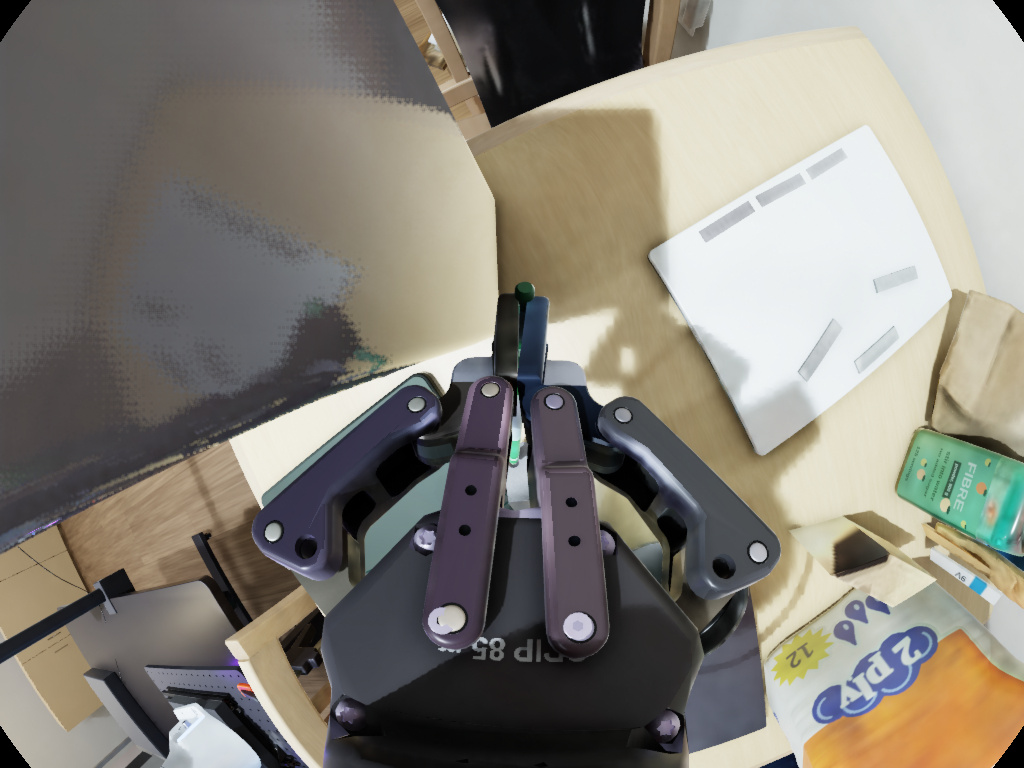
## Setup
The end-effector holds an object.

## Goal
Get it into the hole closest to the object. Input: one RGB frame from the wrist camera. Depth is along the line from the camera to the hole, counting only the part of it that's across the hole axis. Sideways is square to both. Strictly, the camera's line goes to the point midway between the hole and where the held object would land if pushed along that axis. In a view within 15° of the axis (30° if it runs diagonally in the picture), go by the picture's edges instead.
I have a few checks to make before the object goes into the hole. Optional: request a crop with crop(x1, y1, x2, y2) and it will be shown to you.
crop(470, 410, 570, 510)
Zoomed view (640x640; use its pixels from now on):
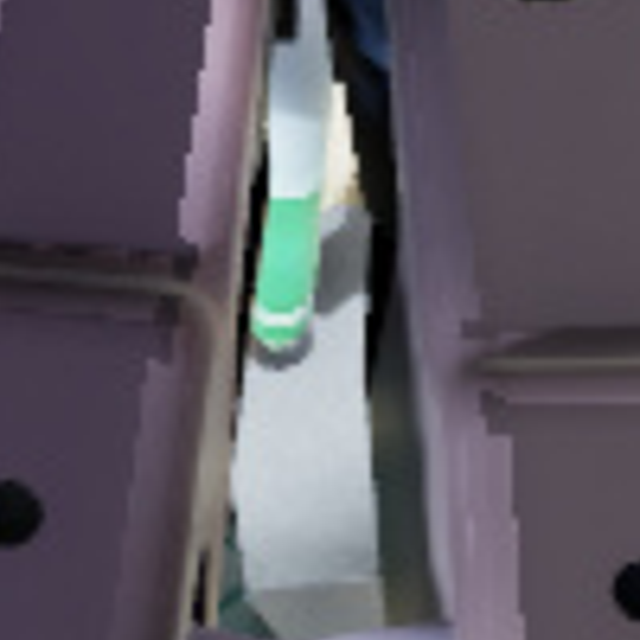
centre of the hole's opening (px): (278, 334)
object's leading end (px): (275, 343)
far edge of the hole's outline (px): (263, 302)
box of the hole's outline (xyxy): [241, 298, 315, 370]
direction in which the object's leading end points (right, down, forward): [-0.02, 0.47, 0.88]
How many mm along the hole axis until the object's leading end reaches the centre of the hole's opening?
Unclear at this size: roughly 0 to 10 mm. A closer look would settle it.
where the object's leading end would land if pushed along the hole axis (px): (279, 350)
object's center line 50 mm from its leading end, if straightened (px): (212, 208)
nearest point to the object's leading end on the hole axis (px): (275, 327)
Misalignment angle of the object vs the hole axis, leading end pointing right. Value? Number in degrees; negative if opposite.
-8.2
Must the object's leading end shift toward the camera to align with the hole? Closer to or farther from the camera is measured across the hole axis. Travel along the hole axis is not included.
no
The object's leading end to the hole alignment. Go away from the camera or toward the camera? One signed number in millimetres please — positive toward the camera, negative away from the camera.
-1.7
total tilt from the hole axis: 8.3 degrees
